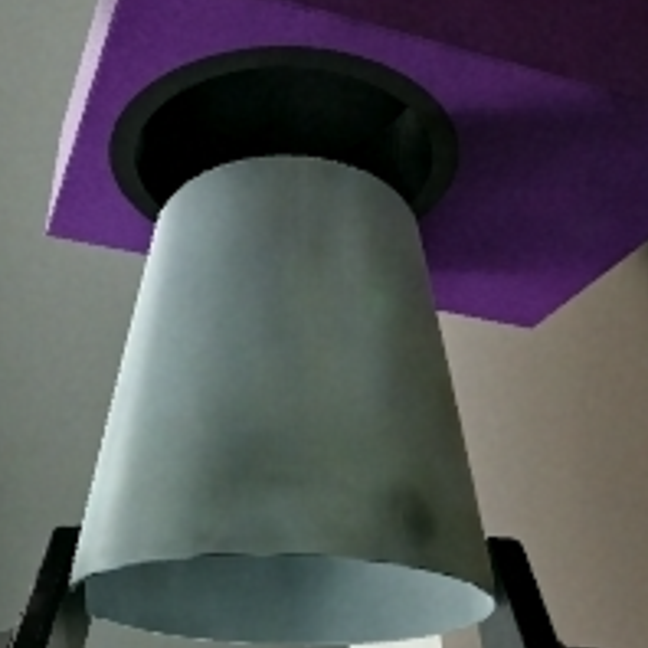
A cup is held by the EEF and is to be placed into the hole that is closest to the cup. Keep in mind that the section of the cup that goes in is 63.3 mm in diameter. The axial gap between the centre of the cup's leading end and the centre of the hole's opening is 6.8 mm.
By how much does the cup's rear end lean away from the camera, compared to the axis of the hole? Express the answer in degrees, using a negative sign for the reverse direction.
0

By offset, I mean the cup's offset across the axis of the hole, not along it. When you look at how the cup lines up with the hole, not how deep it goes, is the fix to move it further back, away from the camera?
No

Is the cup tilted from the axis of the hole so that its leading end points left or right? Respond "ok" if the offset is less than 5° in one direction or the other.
ok
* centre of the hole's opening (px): (283, 168)
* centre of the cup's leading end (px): (287, 222)
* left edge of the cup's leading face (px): (169, 221)
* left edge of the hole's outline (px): (136, 168)
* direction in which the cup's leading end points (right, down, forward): [0.03, -0.85, 0.52]
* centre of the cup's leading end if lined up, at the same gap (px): (283, 193)
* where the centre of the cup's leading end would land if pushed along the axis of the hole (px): (287, 197)
